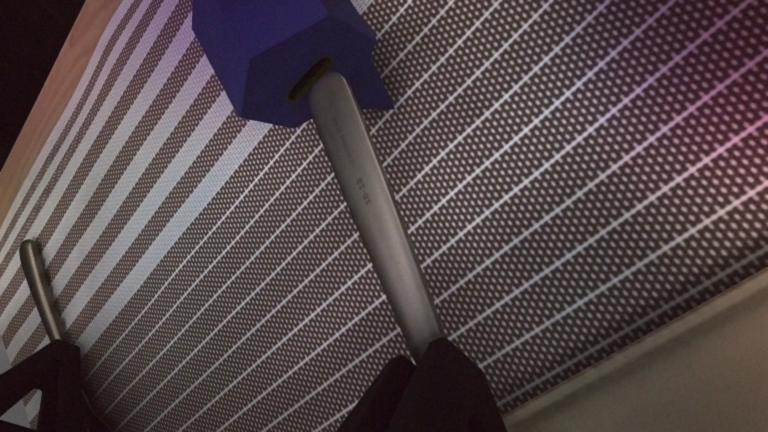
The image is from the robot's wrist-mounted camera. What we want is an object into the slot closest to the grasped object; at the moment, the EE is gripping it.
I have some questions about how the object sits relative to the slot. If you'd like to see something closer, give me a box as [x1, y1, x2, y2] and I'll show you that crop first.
[220, 0, 500, 280]
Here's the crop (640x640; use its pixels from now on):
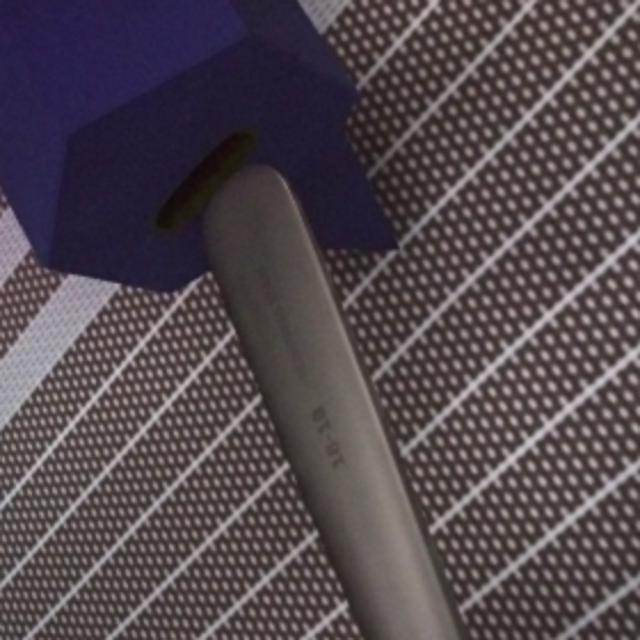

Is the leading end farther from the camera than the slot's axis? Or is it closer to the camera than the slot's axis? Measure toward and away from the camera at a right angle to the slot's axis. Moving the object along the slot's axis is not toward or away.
Closer

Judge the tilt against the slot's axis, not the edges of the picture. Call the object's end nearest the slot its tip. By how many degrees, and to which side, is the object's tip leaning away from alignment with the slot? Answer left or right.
8 degrees, right

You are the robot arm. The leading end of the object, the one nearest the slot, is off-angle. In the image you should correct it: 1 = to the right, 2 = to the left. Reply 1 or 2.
2

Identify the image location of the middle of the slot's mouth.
(203, 181)

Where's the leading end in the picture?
(231, 179)

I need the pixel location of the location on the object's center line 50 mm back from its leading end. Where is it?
(397, 585)

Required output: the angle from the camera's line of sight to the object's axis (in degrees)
55°

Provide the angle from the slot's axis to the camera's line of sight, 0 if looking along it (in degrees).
55°

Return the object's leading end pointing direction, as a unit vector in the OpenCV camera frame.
[-0.36, -0.88, 0.29]

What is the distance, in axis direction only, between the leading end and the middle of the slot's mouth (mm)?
7 mm

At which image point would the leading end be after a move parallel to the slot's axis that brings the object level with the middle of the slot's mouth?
(202, 131)
